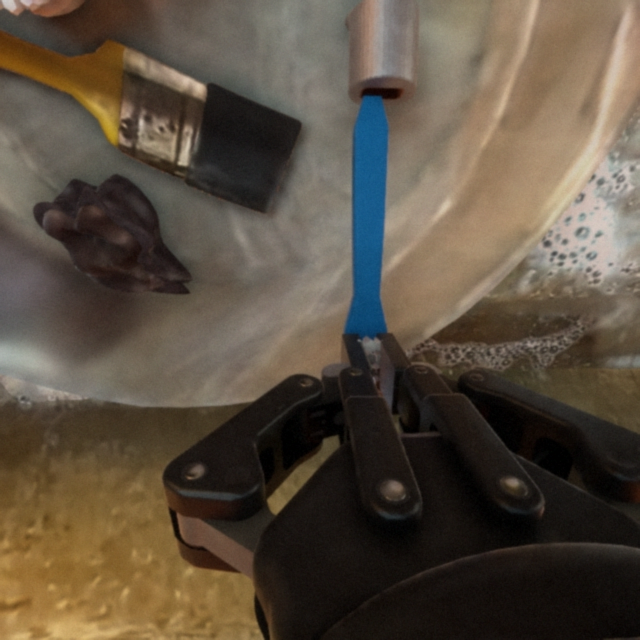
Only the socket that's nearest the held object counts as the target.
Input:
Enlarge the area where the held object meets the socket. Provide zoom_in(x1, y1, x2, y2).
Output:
zoom_in(270, 60, 450, 240)
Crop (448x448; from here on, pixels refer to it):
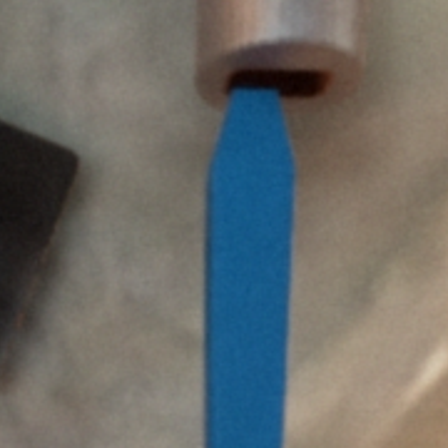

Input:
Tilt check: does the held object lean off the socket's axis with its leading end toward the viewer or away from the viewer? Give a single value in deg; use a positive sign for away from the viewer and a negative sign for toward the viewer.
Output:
-1

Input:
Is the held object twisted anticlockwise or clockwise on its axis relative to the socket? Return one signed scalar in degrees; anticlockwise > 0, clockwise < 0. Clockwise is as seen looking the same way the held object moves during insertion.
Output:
-1

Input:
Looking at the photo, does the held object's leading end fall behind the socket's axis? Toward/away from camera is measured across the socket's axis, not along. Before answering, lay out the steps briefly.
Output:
Leading end at x=252, y=95, socket at x=277, y=84
Gap along the axis ≈ 2.6 mm
Pushed straight in, it lands at x=252, y=79
Its miss has a component of 5.6 px toward the viewer
Scale that way ≈ 2.55 px/mm
Offset = 5.6 / 2.55 = 2.2 mm
=> No
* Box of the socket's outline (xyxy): [224, 68, 334, 98]
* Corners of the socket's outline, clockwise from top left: x=233, y=68, x=334, y=71, x=318, y=98, x=224, y=96
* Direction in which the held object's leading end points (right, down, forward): [0.00, -0.98, -0.19]
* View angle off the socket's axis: 67°
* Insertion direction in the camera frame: [0.01, -0.99, -0.17]
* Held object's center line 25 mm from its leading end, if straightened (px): x=248, y=243
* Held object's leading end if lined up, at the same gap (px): x=277, y=99
